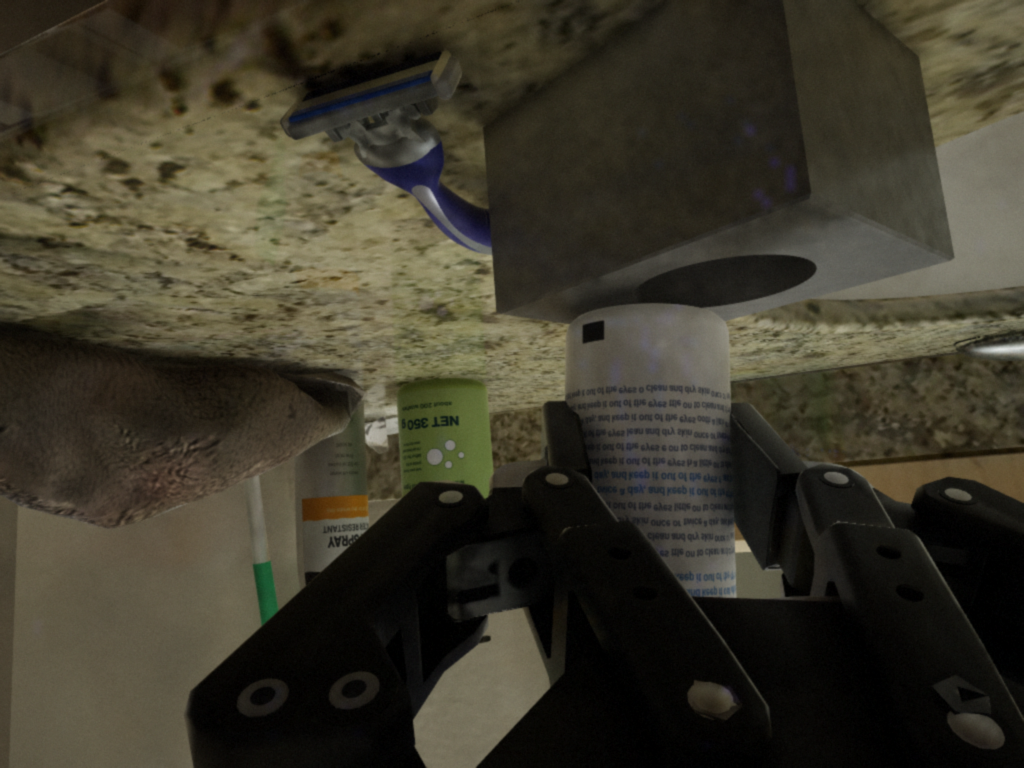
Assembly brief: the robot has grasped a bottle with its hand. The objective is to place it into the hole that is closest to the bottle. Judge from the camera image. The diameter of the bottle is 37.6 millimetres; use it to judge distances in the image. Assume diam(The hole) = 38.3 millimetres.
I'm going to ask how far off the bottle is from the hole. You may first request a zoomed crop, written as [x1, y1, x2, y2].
[420, 40, 940, 560]
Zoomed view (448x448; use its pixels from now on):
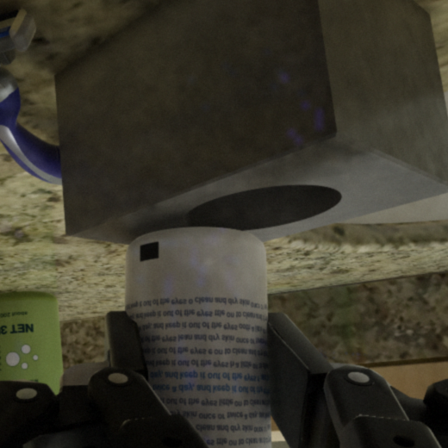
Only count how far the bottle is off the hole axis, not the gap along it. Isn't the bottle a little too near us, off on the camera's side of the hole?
No
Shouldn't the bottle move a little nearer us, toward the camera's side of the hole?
Yes
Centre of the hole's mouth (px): [260, 210]
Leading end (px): [194, 241]
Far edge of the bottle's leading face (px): [198, 255]
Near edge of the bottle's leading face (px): [188, 224]
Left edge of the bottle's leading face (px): [130, 244]
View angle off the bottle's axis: 75.9°
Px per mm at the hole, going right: 4.1
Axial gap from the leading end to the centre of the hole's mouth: 3.3 mm
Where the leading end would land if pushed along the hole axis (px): [192, 229]
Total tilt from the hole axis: 5.3°
